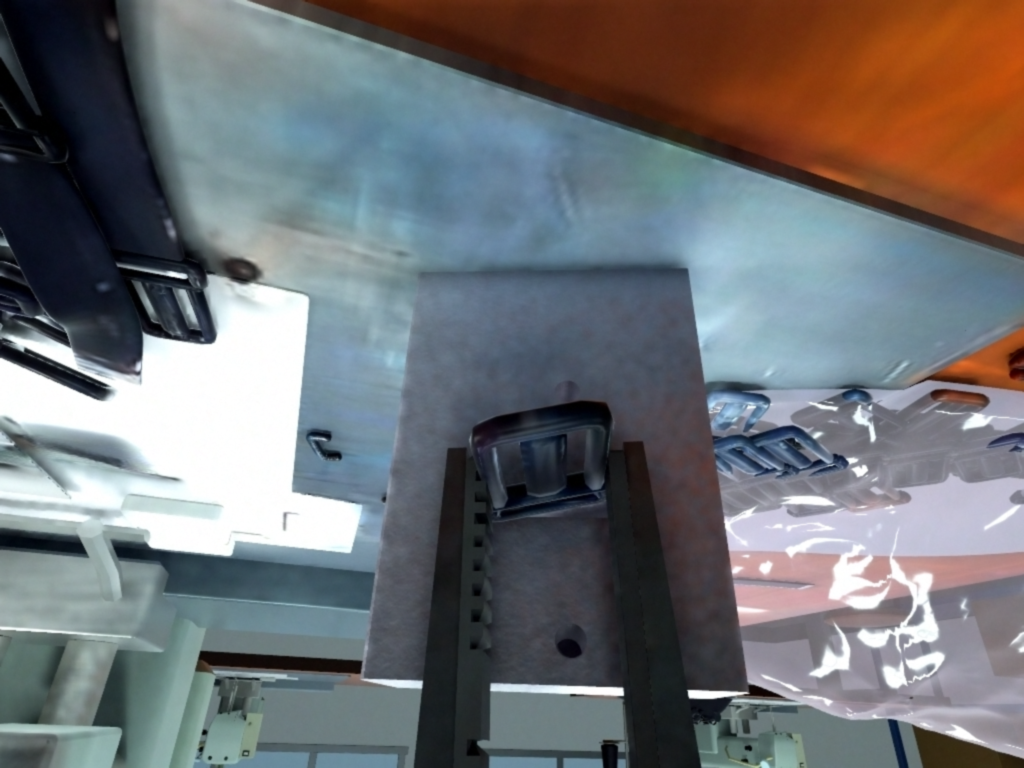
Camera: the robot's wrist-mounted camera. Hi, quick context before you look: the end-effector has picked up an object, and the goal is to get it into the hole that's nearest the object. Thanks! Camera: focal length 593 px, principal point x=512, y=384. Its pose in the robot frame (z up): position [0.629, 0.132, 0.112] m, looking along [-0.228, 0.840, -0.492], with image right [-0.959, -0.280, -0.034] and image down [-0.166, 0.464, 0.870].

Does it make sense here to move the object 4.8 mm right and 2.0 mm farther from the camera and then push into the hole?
No. Roll the object 12 degrees clockwise, as seen from its tail end. Then make that move, and push it straight in.
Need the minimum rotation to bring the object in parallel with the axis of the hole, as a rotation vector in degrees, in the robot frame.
[-1, 0, -1]
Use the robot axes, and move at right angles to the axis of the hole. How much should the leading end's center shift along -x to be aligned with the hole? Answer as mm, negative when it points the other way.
+4.5
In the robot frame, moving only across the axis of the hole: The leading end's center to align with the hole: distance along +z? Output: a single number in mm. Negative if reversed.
-1.9
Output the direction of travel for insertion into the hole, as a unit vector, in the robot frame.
[-0.34, 0.94, 0.00]
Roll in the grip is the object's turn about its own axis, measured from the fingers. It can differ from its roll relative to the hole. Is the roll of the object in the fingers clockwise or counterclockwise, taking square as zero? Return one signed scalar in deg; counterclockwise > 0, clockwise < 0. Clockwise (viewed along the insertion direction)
+9
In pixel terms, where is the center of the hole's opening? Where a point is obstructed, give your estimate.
x=568, y=503
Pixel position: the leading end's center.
x=547, y=506
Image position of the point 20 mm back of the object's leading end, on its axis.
x=544, y=472
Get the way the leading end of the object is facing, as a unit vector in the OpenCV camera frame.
[0.08, 0.50, 0.86]
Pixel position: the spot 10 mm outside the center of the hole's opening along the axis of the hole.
x=569, y=488
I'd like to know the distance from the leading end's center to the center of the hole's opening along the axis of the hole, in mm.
3.5
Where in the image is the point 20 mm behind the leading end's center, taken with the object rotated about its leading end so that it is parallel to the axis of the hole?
x=546, y=473
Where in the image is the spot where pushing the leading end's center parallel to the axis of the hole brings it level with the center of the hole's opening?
x=547, y=511
